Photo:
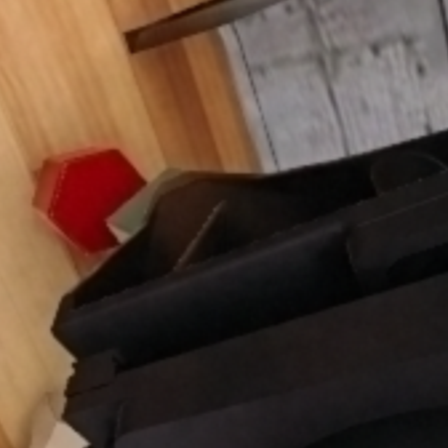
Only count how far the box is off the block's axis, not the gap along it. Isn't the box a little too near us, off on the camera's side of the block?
No
